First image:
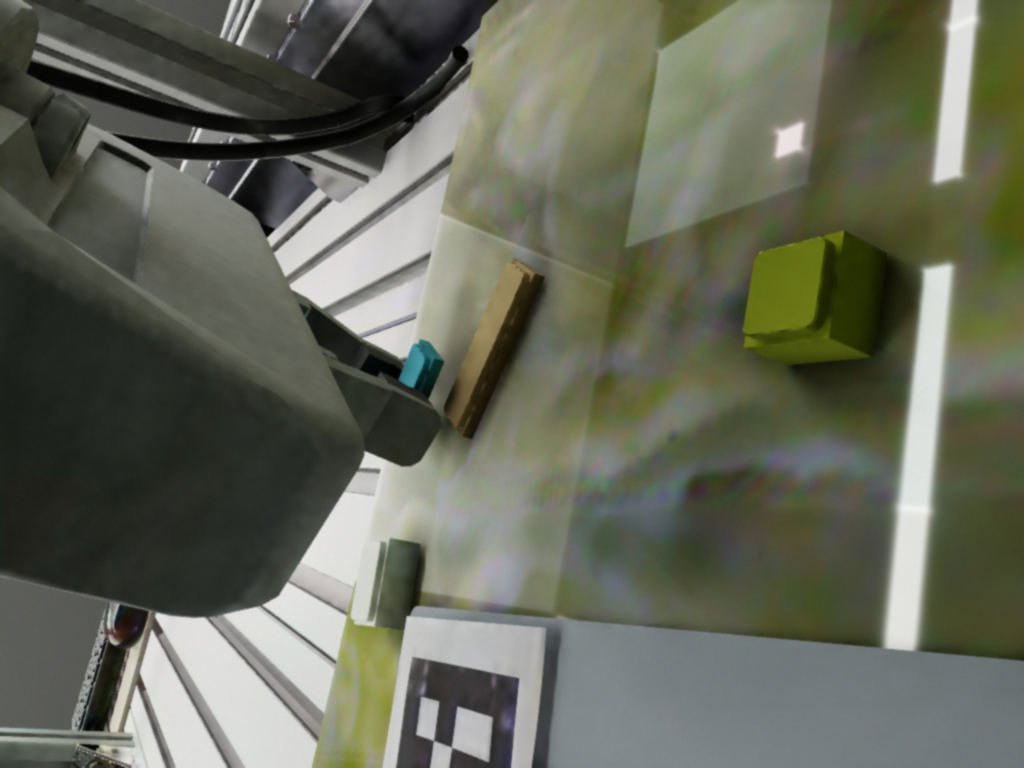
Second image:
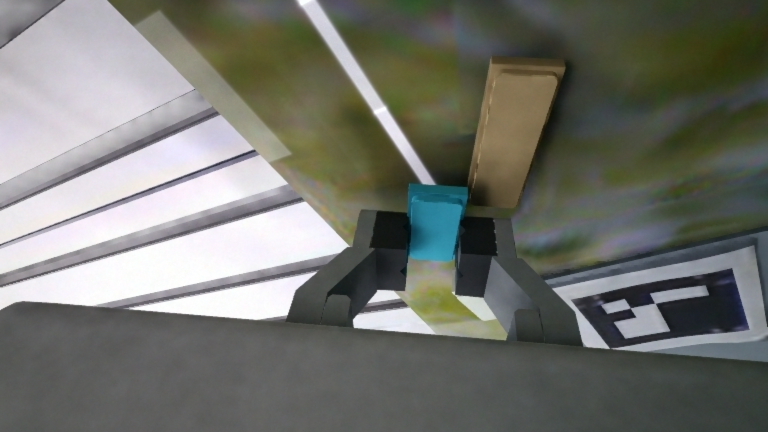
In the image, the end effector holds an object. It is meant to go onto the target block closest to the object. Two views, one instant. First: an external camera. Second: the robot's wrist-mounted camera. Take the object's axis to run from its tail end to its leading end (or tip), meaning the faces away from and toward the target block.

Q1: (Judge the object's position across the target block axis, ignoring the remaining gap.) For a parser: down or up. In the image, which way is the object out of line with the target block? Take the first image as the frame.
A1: down
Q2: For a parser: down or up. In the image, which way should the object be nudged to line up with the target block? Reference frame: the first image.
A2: up
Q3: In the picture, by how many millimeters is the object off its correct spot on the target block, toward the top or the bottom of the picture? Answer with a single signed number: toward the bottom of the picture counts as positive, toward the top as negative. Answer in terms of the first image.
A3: +20.1 mm
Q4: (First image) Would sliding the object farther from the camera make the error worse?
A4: Yes
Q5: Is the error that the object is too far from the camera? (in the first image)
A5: Yes
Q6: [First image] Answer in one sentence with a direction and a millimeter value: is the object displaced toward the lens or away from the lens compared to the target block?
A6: It is displaced 23.0 mm away from the lens.
